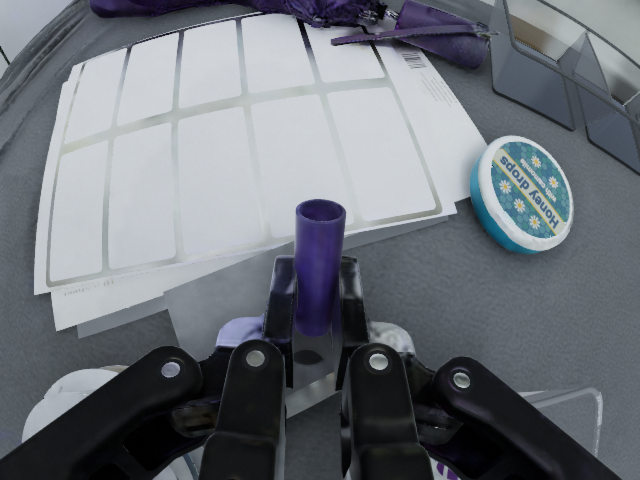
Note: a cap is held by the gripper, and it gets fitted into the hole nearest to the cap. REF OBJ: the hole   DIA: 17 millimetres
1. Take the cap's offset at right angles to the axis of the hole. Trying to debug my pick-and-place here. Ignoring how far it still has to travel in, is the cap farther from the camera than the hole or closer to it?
Farther
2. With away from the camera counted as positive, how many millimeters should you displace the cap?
-6.9 mm
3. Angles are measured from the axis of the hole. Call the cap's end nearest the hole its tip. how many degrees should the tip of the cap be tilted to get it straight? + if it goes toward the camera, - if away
-14°
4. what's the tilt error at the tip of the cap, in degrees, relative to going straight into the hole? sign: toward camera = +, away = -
+14°
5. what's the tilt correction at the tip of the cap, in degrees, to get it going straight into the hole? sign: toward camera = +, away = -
-14°
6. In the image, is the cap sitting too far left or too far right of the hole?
Right
